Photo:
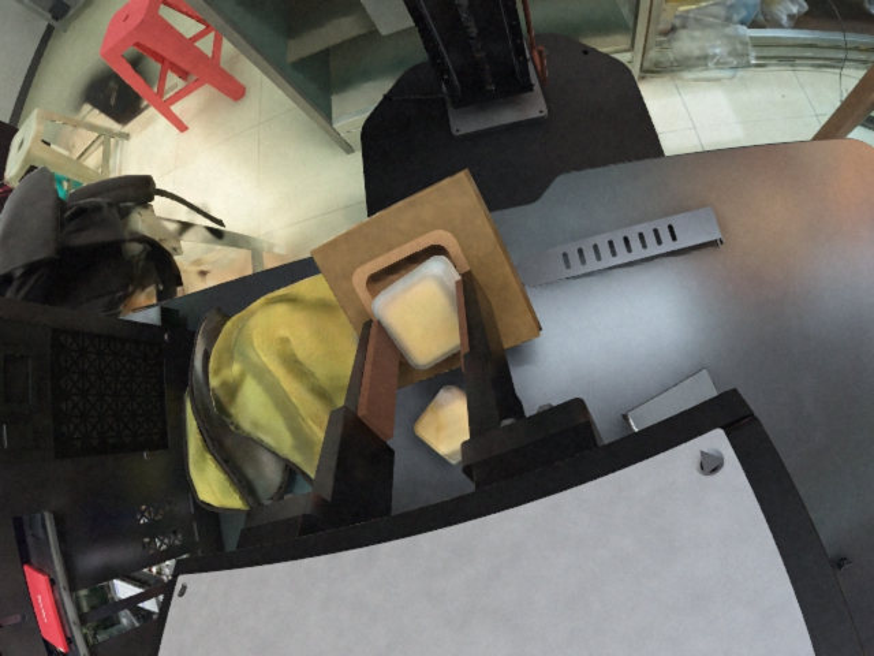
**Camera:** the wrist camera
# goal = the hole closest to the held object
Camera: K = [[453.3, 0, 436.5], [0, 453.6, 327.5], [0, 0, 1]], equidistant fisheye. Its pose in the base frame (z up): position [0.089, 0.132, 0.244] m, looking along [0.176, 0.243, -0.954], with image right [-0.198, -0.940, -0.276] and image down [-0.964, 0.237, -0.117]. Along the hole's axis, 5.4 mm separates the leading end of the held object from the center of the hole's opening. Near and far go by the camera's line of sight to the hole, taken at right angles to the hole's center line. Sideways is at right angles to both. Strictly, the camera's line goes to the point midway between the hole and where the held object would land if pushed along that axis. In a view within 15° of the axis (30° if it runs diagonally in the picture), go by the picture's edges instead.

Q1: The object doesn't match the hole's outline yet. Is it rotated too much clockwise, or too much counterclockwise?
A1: It's rotated too much counterclockwise.

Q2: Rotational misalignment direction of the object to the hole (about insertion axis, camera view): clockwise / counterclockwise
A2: counterclockwise

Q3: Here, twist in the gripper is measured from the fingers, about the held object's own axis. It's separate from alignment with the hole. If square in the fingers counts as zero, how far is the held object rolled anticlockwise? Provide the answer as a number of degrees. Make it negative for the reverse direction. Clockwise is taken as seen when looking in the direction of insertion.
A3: 6

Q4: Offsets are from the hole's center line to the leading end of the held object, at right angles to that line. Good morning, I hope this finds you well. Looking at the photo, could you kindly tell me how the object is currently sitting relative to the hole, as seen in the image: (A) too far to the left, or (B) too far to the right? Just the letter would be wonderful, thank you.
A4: B

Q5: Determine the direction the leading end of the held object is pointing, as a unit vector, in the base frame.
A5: [0.47, -0.01, -0.88]

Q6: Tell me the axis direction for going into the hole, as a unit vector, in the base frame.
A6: [0.53, -0.02, -0.85]

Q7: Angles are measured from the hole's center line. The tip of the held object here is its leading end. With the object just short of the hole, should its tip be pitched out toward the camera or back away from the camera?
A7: Out toward the camera

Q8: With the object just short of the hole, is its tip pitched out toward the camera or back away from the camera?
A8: Back away from the camera
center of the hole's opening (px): [422, 300]
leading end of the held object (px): [432, 309]
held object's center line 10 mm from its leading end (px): [427, 318]
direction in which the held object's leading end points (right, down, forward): [0.16, -0.35, 0.92]
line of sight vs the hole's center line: 24 deg
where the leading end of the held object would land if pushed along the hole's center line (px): [434, 304]
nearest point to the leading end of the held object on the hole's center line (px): [419, 305]
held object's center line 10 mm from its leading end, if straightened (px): [428, 320]
